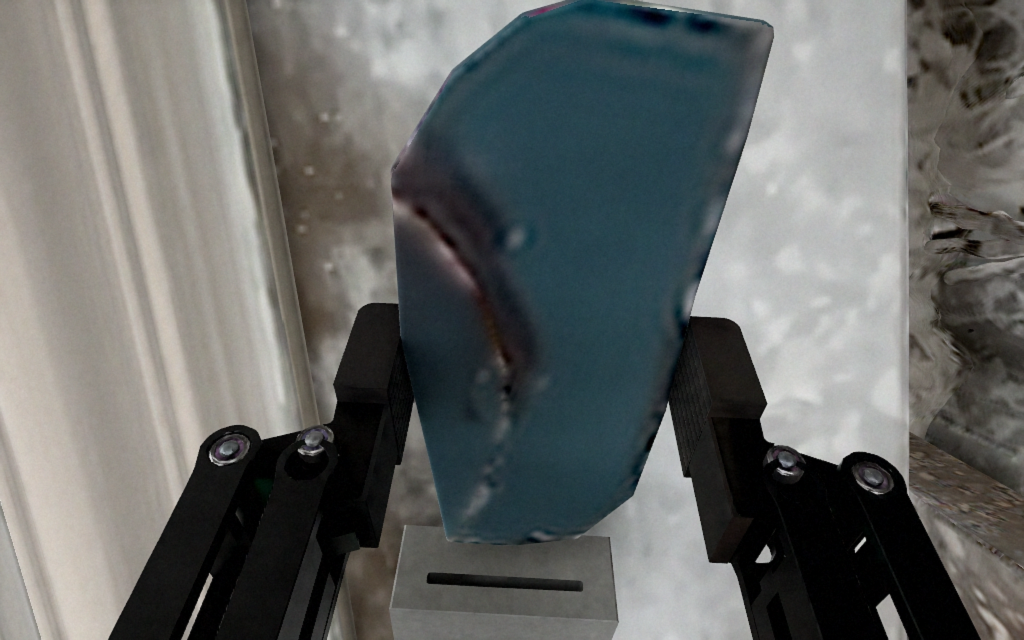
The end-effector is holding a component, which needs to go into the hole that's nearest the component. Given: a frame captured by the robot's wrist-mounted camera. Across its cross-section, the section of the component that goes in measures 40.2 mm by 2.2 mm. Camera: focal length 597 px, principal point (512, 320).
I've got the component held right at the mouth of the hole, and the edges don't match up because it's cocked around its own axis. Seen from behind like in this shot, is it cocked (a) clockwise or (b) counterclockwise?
b

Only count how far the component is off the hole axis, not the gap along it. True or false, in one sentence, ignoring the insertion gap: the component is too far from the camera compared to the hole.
False, it is not too far from the camera.

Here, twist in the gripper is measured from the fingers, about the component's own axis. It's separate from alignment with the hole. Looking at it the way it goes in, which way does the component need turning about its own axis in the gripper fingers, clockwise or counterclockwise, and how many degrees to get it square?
7.4° clockwise

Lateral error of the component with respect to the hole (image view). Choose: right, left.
Right

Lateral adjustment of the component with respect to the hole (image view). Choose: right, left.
Left

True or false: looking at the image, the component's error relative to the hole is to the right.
True
